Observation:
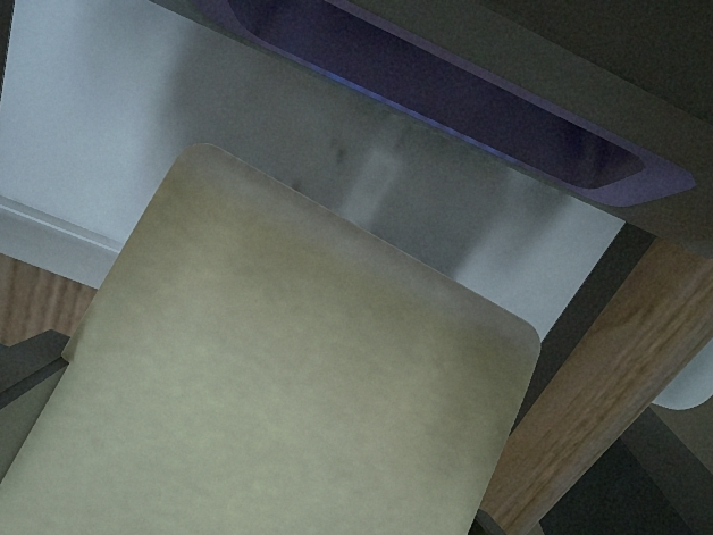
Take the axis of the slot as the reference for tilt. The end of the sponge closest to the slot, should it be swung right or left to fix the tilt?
It should be swung left.
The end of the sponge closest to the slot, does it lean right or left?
It leans right.
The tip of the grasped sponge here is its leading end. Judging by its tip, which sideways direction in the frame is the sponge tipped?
Right
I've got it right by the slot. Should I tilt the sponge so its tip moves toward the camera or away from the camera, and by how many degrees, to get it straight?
Tip toward the camera, 10°
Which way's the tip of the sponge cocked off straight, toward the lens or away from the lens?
Away
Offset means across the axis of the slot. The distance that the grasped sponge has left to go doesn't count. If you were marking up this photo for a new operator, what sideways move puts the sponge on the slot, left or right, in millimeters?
Left, 1.9 mm
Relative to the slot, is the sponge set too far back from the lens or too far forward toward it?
Too far back from the lens, 5.9 mm.
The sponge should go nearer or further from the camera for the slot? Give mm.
Nearer, 5.9 mm.
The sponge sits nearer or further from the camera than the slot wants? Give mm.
Further, 5.9 mm.
